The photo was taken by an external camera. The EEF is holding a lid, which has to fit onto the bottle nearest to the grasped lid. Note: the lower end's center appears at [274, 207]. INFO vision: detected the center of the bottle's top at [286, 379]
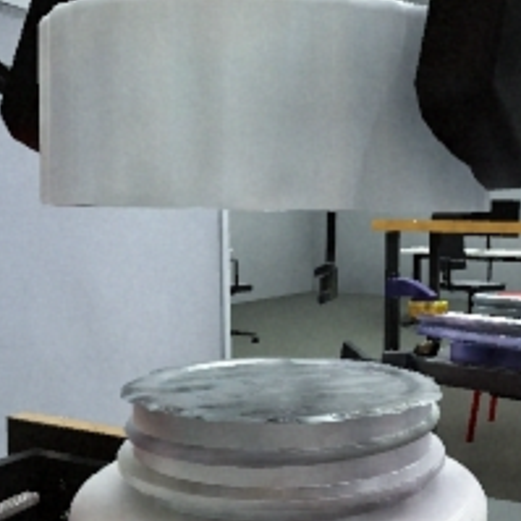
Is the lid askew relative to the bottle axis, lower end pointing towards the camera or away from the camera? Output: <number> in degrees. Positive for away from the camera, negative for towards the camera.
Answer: 1

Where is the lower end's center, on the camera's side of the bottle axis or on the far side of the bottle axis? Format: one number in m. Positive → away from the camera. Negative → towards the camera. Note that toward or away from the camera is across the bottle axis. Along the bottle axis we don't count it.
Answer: -0.0049

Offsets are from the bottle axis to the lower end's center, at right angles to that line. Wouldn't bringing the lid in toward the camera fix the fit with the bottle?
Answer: No

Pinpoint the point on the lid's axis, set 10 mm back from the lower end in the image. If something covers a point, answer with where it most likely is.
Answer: [273, 122]

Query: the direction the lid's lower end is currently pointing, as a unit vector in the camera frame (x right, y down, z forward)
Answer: [-0.02, 0.99, 0.14]

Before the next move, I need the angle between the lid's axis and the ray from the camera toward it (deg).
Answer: 89

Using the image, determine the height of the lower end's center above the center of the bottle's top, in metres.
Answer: 0.0220

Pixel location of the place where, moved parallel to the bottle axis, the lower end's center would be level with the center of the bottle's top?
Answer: [273, 387]

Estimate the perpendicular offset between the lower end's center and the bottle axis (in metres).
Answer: 0.0051
